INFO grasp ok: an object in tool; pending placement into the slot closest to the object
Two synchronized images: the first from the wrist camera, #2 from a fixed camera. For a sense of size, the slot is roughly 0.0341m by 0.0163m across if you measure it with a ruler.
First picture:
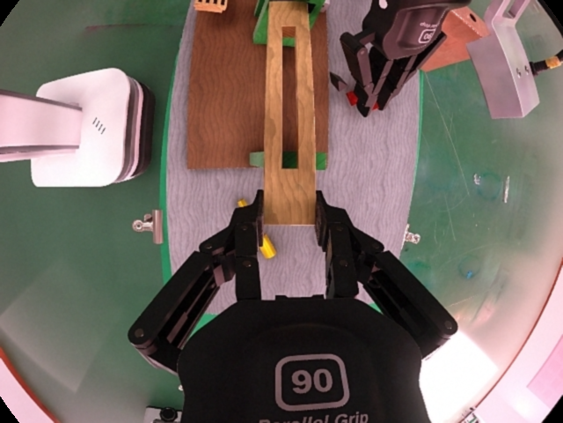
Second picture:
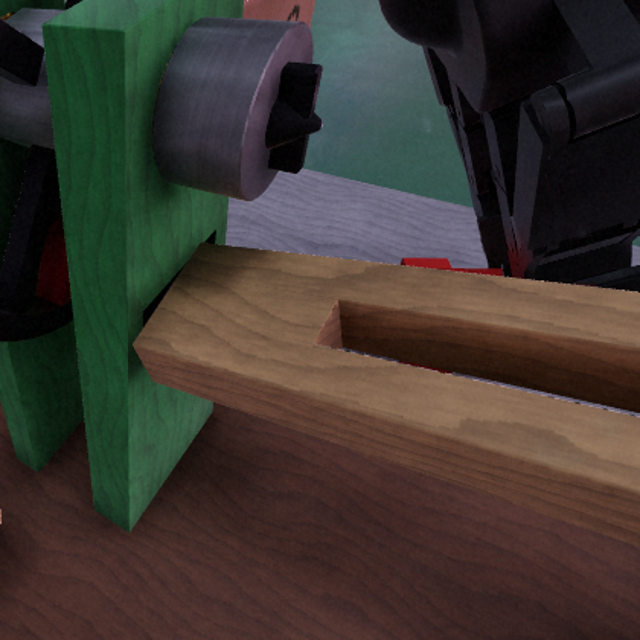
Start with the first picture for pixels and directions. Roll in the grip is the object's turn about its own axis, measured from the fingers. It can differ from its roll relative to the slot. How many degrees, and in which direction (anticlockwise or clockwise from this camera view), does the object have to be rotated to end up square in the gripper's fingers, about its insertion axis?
2°, clockwise
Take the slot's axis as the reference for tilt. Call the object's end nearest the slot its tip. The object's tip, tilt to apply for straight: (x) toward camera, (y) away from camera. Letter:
x
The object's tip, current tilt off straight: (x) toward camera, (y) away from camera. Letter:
y
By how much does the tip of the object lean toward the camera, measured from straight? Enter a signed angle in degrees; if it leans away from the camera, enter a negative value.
-13°
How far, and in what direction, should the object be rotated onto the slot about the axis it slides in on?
12 degrees clockwise
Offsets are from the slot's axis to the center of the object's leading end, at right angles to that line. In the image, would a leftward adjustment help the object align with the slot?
No
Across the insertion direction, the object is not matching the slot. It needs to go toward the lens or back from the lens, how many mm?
Back from the lens, 1.9 mm.
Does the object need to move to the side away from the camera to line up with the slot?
Yes
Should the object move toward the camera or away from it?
away
